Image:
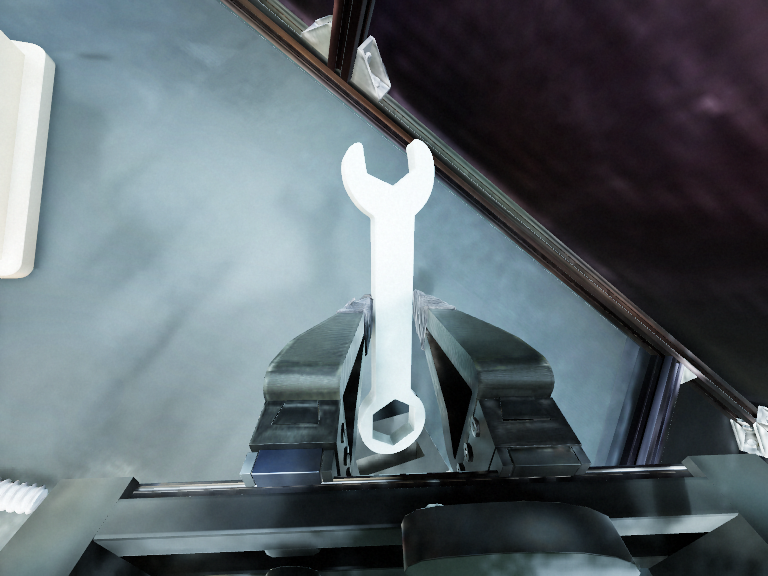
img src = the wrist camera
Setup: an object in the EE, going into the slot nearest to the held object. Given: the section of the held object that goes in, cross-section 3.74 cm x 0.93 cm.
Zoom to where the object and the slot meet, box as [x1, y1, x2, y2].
[270, 210, 600, 540]
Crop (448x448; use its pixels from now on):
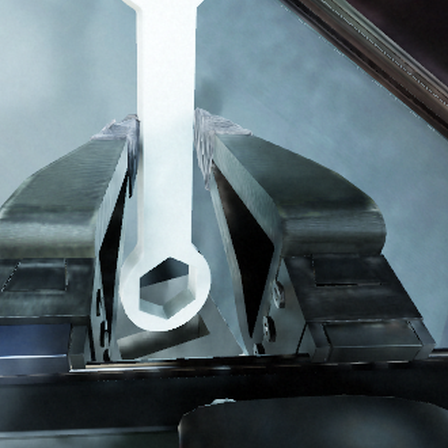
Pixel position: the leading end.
(164, 322)
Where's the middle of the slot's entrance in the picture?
(163, 336)
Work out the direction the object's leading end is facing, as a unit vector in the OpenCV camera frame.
[0.00, 0.99, 0.17]
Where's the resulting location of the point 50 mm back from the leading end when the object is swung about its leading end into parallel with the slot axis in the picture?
(166, 224)
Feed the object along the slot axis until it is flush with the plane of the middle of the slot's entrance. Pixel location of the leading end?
(164, 337)
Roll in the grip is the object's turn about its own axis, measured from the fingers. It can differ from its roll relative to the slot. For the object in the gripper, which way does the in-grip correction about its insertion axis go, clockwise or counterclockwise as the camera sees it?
clockwise
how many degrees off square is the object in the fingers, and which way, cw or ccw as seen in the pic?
16° ccw
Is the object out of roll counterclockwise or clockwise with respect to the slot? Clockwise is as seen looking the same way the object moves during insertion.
Clockwise
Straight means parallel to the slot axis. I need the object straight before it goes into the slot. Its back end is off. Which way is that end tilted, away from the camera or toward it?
Away from the camera.
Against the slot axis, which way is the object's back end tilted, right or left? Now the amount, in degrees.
0°
